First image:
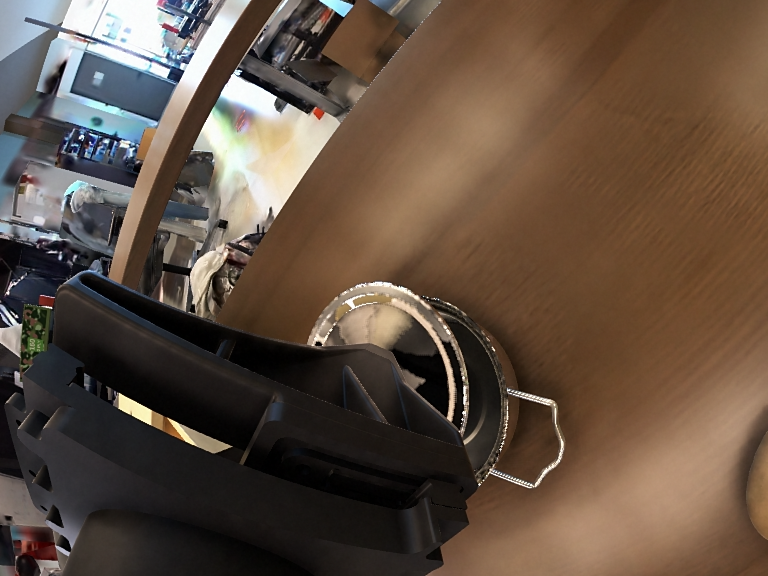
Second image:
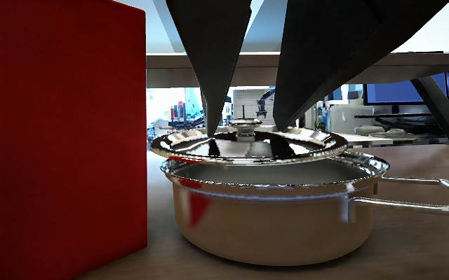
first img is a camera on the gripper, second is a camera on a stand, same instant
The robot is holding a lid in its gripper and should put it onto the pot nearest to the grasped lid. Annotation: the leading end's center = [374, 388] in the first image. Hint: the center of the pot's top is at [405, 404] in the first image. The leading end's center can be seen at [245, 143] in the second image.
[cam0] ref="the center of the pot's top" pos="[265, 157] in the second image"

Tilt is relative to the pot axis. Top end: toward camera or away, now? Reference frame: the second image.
toward
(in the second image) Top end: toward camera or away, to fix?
away
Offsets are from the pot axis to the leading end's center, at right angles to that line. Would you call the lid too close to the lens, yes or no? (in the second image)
No
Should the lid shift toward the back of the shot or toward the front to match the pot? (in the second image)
Toward the front
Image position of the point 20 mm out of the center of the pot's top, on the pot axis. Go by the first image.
[374, 408]
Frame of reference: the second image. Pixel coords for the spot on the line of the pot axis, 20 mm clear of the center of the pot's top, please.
[264, 116]
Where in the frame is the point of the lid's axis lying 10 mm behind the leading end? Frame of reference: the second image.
[245, 124]
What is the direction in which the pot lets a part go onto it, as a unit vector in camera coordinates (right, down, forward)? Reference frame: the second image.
[0.03, 1.00, 0.08]
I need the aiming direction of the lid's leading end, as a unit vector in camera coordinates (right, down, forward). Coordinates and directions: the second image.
[0.02, 0.98, 0.18]
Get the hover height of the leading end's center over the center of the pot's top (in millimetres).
6 mm
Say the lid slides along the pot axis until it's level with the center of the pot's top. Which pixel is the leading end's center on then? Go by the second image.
[245, 154]
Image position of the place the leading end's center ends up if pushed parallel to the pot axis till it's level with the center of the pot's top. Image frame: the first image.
[383, 388]
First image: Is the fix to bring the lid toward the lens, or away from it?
Toward the lens, 13 mm.
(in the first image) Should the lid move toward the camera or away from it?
toward
